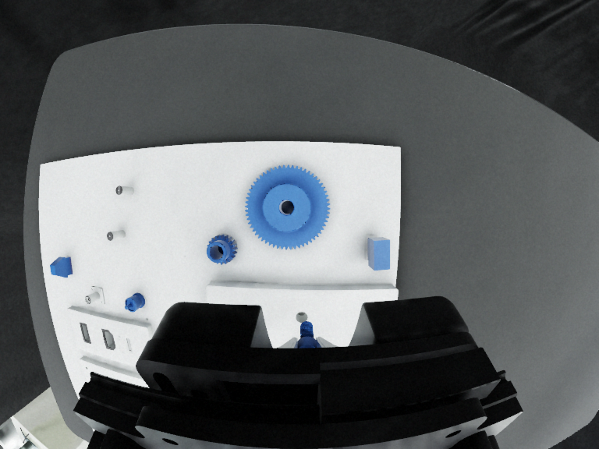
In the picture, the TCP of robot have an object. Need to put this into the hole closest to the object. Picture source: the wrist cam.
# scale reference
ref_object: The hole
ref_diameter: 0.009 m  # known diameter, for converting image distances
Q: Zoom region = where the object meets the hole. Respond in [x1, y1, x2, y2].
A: [270, 280, 370, 380]
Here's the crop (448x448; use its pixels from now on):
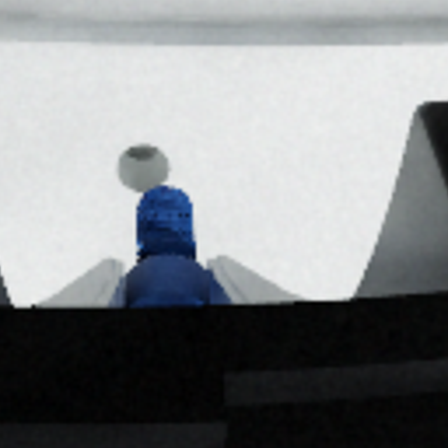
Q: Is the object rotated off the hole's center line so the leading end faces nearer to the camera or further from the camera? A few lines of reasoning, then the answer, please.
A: Leading end at (164, 205)
20 mm back along its center line: (167, 288)
If it were straight, that would be at (166, 268)
The difference has a component of 20.9 px further from the camera
At about 6.36 px/mm, that's 20.9 / 6.36 = 3.3 mm
Its back end leans asin(3.3 / 20) = 9° that way, so its leading end points nearer to the camera
=> Nearer
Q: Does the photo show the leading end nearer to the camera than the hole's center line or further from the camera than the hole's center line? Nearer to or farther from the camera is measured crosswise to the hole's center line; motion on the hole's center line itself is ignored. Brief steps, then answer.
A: Leading end at (164, 205), hole at (143, 168)
Gap along the axis ≈ 26.6 mm
Pushed straight in, it lands at (161, 139)
Its miss has a component of 29.1 px nearer to the camera
Scale that way ≈ 5.33 px/mm
Offset = 29.1 / 5.33 = 5.5 mm
=> Nearer
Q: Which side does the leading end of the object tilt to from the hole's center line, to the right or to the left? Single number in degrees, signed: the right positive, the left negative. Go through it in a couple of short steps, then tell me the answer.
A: Leading end at (164, 205)
20 mm back along its center line: (167, 288)
If it were straight, that would be at (166, 268)
The difference has a component of 0.3 px to the right
At about 7.51 px/mm, that's 0.3 / 7.51 = 0.0 mm
Its back end leans asin(0.0 / 20) = 0° that way
=> 0
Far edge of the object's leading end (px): (164, 228)
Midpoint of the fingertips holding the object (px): (161, 281)
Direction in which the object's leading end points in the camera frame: [0.00, -0.23, 0.97]
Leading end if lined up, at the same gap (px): (143, 238)
